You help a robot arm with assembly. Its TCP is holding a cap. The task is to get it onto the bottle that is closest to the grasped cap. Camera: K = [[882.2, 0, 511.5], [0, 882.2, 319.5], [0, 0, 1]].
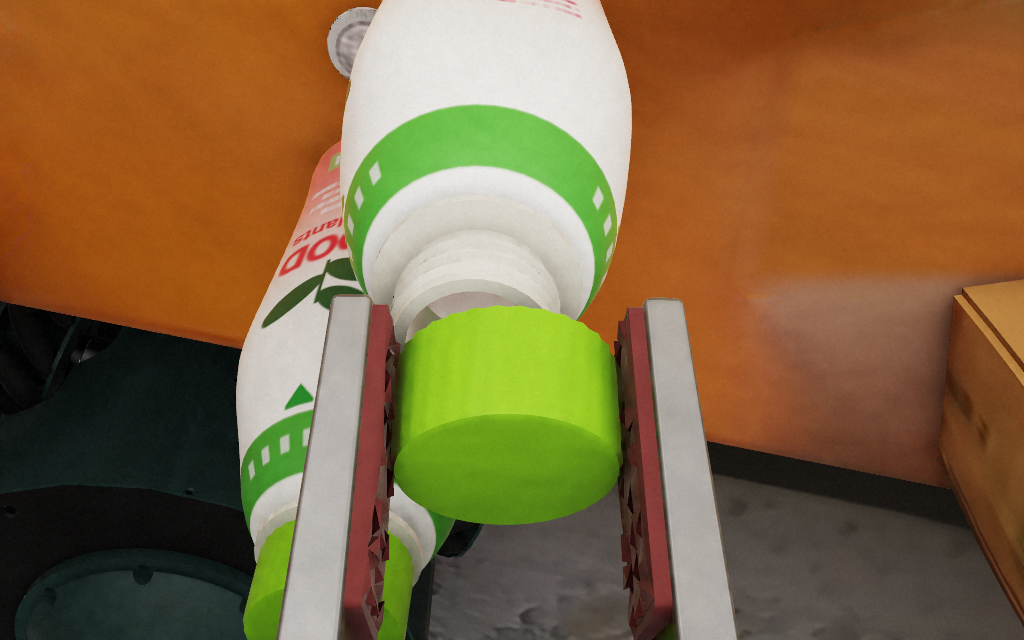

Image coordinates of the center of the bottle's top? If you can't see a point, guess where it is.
[474, 348]
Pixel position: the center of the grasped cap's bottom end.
[506, 375]
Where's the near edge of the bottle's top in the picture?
[475, 278]
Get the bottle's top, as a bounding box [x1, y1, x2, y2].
[391, 279, 556, 411]
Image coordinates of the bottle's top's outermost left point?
[390, 346]
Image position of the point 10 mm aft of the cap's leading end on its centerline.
[506, 435]
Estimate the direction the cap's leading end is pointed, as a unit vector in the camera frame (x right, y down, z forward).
[-0.01, -0.78, 0.63]
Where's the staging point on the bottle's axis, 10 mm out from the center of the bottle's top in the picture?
[471, 391]
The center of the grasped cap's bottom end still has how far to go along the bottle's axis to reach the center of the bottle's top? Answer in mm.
6.5 mm
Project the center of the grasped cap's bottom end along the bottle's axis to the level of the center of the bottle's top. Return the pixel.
[506, 348]
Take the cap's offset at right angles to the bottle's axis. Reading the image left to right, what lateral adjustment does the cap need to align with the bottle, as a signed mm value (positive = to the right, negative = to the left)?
-4.8 mm
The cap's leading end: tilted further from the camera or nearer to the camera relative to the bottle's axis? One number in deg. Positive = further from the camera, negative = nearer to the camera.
-16
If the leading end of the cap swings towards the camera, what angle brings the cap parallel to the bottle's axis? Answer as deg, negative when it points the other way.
-16
